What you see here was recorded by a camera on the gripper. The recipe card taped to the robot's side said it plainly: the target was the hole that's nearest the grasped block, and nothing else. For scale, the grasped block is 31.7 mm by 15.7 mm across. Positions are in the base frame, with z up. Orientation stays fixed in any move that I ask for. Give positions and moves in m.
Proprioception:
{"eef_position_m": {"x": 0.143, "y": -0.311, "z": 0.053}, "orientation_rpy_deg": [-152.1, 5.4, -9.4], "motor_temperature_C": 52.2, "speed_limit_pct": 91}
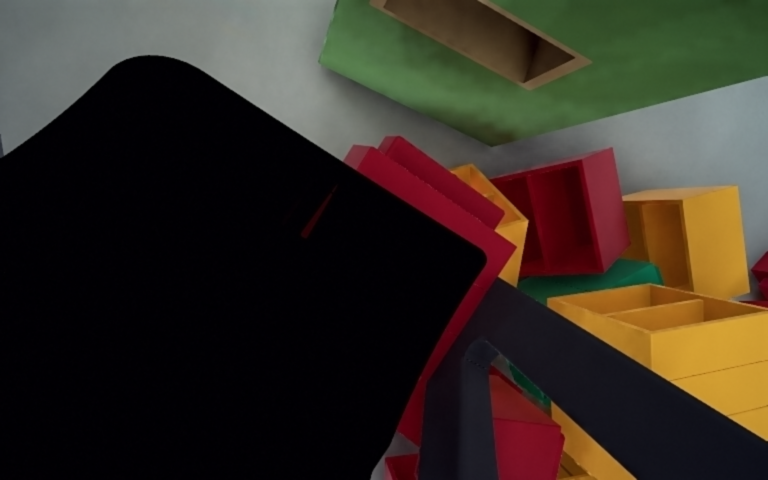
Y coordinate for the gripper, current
-0.311

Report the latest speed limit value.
91%
